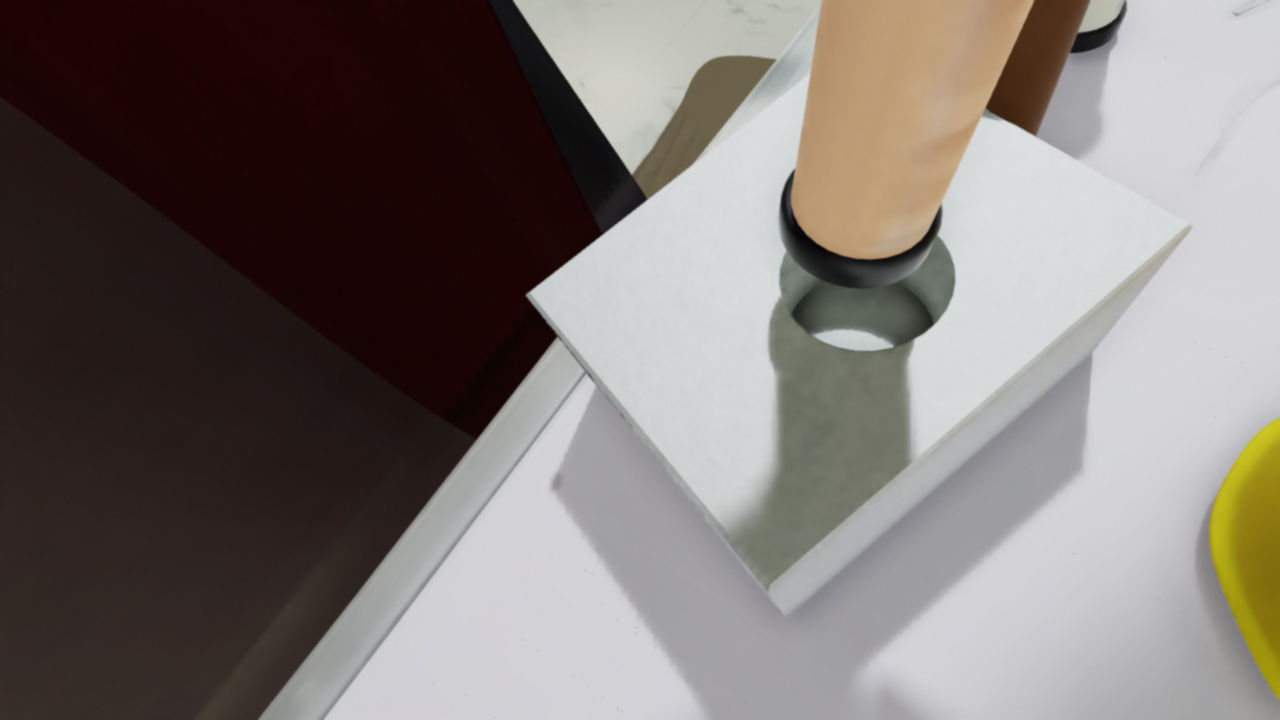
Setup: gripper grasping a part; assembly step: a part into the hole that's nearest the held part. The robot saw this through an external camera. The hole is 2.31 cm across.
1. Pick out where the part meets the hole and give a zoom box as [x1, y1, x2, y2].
[590, 0, 1120, 530]
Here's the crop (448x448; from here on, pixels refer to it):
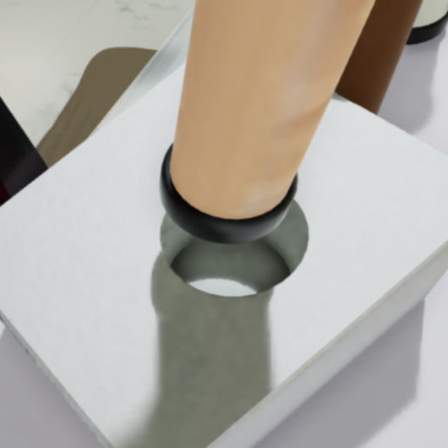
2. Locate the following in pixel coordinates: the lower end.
(222, 191)
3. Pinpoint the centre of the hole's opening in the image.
(231, 232)
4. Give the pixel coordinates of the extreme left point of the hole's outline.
(159, 230)
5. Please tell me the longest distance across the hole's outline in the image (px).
149
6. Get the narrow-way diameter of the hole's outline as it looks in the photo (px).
121
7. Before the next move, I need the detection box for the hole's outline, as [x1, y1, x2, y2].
[160, 175, 309, 296]
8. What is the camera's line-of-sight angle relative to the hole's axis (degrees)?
32
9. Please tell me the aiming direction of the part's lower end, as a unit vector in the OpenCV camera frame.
[0.07, 0.43, 0.90]
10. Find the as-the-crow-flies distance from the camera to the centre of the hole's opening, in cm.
9.7 cm
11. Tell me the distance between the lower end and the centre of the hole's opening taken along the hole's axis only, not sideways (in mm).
11
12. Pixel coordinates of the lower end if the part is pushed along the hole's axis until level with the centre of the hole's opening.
(220, 233)
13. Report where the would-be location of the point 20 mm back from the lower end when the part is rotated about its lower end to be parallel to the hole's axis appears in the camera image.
(228, 87)
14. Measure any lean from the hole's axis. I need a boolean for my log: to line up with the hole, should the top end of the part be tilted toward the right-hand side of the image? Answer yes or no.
no
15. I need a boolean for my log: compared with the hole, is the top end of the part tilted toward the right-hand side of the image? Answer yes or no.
yes
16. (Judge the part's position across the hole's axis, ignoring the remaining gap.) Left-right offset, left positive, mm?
2 mm
